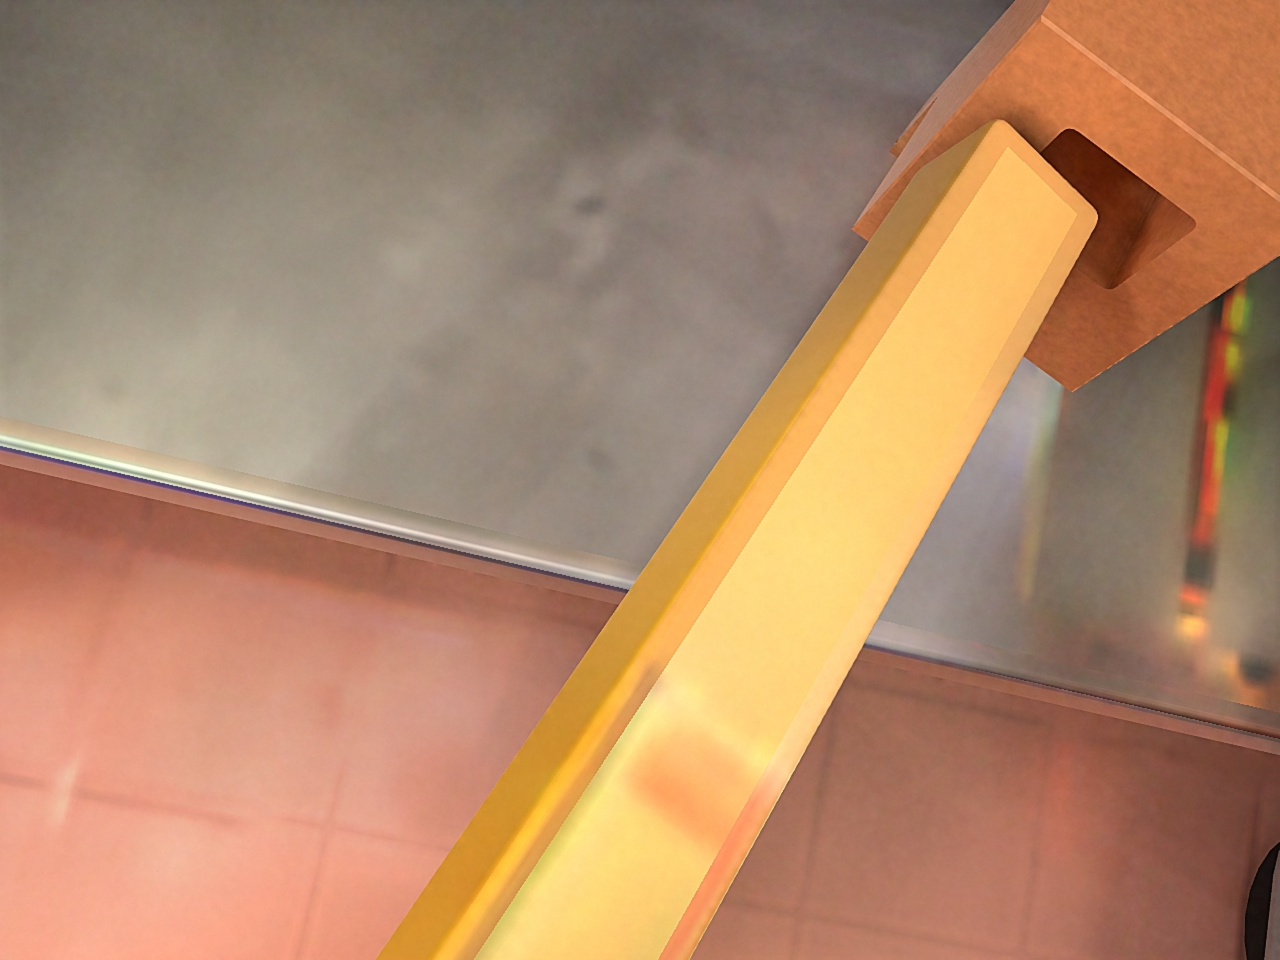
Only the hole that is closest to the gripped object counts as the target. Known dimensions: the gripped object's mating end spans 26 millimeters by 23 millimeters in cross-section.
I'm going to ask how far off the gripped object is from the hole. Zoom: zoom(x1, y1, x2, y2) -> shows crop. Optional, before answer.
zoom(510, 0, 1280, 770)
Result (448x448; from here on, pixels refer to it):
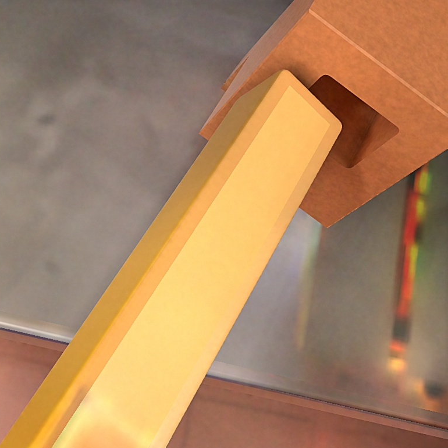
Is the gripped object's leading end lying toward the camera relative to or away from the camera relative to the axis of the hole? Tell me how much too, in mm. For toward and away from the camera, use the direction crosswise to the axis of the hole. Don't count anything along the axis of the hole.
Toward, 0.8 mm
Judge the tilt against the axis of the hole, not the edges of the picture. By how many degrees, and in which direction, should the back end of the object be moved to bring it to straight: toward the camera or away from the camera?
5°, toward the camera
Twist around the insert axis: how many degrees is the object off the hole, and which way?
9°, clockwise
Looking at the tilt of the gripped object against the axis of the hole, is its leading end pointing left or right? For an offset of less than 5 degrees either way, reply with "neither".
neither
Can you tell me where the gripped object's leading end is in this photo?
[290, 109]
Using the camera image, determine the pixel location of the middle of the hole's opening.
[337, 123]
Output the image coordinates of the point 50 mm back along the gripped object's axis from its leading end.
[211, 236]
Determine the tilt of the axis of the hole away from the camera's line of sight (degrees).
44 degrees
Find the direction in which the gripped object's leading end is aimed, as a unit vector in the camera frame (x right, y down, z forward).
[0.53, -0.77, 0.37]
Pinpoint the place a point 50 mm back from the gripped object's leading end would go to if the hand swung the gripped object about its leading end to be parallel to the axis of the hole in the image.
[219, 230]
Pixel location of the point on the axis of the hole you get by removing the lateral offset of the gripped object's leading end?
[333, 132]
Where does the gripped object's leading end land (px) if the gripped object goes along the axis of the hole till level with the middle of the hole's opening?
[295, 101]
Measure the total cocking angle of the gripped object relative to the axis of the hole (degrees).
5 degrees
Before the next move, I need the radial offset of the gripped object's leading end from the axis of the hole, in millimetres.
14.0 mm
